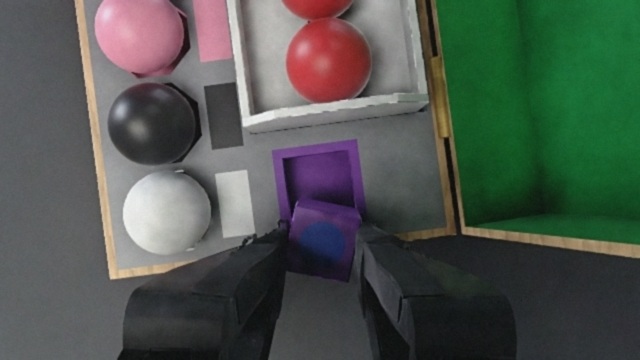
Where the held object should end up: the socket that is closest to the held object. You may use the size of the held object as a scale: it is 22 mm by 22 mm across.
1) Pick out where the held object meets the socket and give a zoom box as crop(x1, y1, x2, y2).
crop(170, 50, 470, 350)
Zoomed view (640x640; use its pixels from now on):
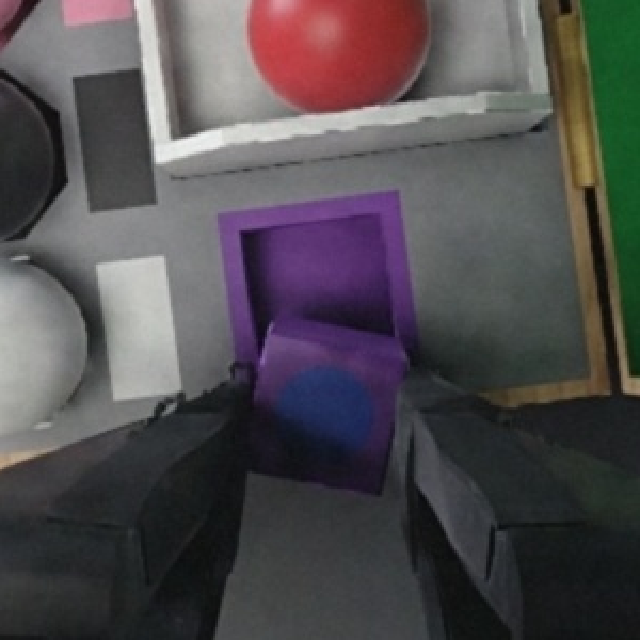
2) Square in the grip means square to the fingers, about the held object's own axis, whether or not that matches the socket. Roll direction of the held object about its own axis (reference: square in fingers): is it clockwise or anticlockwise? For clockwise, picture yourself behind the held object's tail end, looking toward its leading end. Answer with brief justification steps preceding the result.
Across its leading end, its midline runs from (263, 375) to (388, 400)
Square in the fingers, that would run from (261, 387) to (389, 388)
So it's rolled about 11° clockwise
=> Clockwise
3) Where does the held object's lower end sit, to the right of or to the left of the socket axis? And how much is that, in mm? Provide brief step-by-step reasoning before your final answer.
Leading end at (325, 387), socket at (319, 293)
Gap along the axis ≈ 2.0 mm
Pushed straight in, it lands at (325, 386)
Its miss has a component of 6.6 px to the right
Scale that way ≈ 5.75 px/mm
Offset = 6.6 / 5.75 = 1.1 mm
=> Right, 1.1 mm
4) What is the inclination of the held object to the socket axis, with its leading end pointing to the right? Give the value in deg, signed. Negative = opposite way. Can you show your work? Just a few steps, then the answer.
Leading end at (325, 387)
20 mm back along its center line: (324, 412)
If it were straight, that would be at (325, 400)
The difference has a component of 0.5 px to the left
At about 6.55 px/mm, that's 0.5 / 6.55 = 0.1 mm
Its tail end leans asin(0.1 / 20) = 0° that way
=> 0
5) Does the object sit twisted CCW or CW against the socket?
It sits twisted 18° CW.
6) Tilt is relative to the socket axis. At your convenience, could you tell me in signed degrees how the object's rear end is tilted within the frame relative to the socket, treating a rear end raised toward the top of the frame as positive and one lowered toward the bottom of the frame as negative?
-5°
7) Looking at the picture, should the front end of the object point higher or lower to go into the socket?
lower
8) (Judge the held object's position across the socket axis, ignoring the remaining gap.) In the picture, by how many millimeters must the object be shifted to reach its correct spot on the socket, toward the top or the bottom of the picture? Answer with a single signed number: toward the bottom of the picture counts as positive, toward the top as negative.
-16.2 mm
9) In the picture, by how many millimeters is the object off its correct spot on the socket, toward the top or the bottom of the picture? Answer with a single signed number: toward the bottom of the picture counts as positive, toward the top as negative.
+16.2 mm
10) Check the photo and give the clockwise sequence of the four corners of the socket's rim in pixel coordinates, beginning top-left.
(238, 230), (383, 213), (400, 356), (254, 372)
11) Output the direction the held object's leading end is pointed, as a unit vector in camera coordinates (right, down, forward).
[0.02, -0.09, 1.00]
